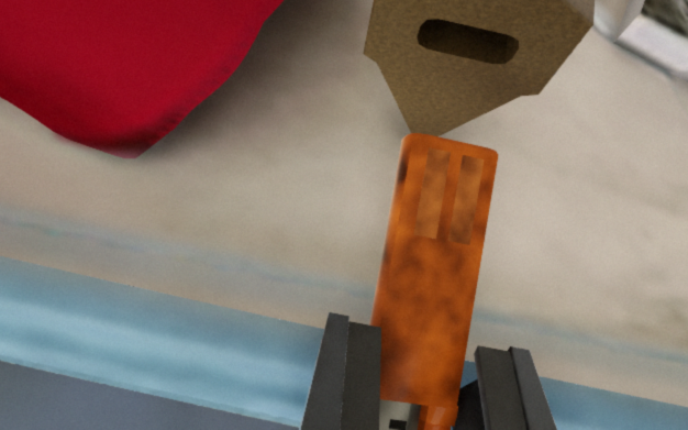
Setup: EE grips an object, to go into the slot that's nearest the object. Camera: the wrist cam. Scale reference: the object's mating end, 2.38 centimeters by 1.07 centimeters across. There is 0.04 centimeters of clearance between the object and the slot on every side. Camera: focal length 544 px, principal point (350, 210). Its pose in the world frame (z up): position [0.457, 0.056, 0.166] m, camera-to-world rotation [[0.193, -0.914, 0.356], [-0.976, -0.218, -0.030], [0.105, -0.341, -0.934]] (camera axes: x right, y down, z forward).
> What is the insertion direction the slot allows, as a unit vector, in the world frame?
[1.00, 0.00, 0.00]

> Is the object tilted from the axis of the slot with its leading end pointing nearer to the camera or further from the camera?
nearer

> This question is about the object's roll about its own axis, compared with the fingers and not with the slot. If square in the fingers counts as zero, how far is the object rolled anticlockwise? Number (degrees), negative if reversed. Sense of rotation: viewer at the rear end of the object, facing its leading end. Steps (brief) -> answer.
Across its leading end, its midline runs from (404, 133) to (495, 153)
Square in the fingers, that would run from (403, 134) to (497, 153)
So it's rolled about 6° clockwise
Final answer: -6

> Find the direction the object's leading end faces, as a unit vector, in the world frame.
[0.95, 0.04, 0.30]

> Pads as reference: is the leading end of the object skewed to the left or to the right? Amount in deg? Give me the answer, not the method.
left, 1°

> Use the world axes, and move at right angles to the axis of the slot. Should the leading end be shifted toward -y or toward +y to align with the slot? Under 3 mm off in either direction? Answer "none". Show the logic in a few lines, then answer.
Move to the right ≈ 0.4 mm, along [0.00, -0.98, 0.21]
Move further from the camera ≈ -8.8 mm, along [0.00, -0.21, -0.98]
y: 0.4 × -0.98 + -8.8 × -0.21 = 1.5 mm
Final answer: none

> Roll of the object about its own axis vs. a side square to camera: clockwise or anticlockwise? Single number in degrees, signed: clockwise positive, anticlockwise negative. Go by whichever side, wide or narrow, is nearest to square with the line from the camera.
19

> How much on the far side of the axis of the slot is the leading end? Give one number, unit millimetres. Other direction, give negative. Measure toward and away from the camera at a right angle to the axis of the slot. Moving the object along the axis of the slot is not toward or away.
8.8

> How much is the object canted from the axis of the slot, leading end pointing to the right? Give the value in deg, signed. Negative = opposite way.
1

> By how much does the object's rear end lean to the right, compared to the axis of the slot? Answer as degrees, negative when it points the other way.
-1

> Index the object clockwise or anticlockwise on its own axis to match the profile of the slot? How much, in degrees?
anticlockwise, 8°

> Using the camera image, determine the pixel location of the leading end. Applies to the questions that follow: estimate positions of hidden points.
(450, 144)

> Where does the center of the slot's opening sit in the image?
(467, 42)

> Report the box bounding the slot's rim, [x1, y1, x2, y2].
[416, 19, 518, 64]

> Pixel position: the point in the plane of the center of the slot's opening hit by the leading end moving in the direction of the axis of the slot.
(462, 64)

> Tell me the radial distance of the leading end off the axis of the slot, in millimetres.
8.8 mm
